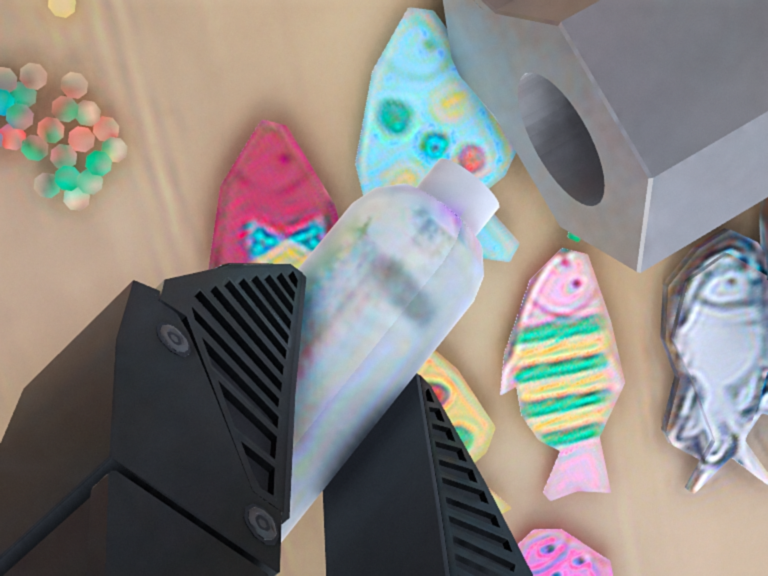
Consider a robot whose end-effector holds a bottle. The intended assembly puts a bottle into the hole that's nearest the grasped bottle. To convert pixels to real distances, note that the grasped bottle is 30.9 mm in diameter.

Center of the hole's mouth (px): (559, 140)
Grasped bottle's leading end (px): (468, 183)
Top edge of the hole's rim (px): (523, 75)
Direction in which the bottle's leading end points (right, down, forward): [0.63, -0.77, 0.10]
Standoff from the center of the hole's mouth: 24.5 mm
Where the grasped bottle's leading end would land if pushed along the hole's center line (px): (570, 126)
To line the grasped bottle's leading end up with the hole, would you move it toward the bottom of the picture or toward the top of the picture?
Down
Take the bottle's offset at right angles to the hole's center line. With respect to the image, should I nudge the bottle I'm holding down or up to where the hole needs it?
down
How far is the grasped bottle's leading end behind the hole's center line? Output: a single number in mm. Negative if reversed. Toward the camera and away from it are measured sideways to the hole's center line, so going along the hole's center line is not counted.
-9.2
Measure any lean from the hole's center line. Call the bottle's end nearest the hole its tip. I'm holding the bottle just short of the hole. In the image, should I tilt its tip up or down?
Down
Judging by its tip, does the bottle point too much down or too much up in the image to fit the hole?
up
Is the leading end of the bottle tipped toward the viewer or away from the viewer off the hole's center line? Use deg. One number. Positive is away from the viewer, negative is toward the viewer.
0
